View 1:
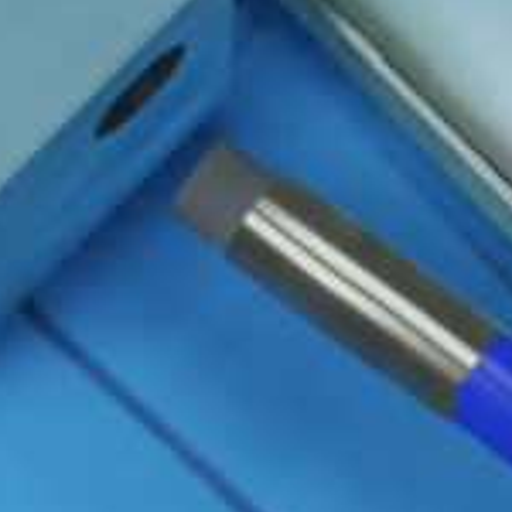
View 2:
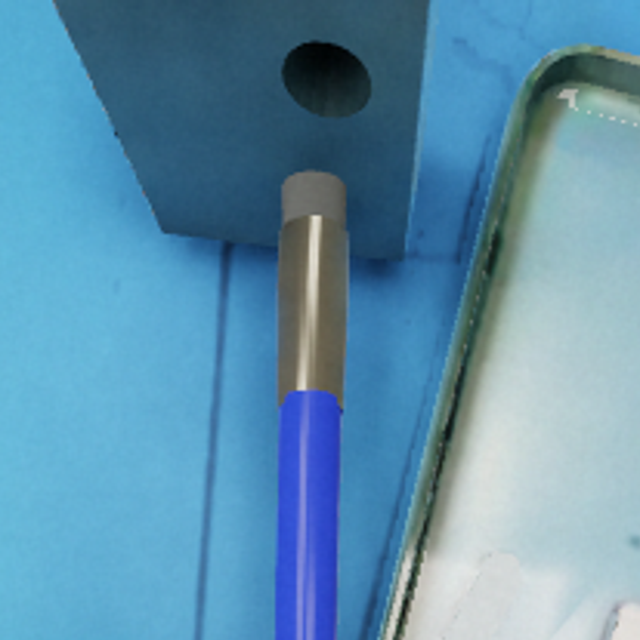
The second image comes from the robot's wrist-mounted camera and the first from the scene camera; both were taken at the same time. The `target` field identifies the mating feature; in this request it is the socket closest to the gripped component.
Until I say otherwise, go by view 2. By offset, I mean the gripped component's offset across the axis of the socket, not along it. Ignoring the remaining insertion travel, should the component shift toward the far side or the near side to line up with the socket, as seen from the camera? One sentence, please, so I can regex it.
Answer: It should shift toward the near side.
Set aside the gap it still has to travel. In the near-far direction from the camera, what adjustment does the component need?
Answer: Move it nearer the camera.
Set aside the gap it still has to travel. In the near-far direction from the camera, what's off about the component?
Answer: It's too far from the camera.
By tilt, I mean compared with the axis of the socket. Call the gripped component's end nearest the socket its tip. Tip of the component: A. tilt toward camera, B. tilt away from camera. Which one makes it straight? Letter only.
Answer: A
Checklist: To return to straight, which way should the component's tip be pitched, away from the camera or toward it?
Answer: The tip should be pitched 2.8° toward the camera.
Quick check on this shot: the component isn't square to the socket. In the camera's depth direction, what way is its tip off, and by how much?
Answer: Away from the camera, 2.8°
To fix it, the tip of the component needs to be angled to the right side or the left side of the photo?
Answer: It needs to be angled to the right side.
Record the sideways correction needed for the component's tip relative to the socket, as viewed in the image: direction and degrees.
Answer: Right, 7.1°
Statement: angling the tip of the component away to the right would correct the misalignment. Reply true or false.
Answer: true
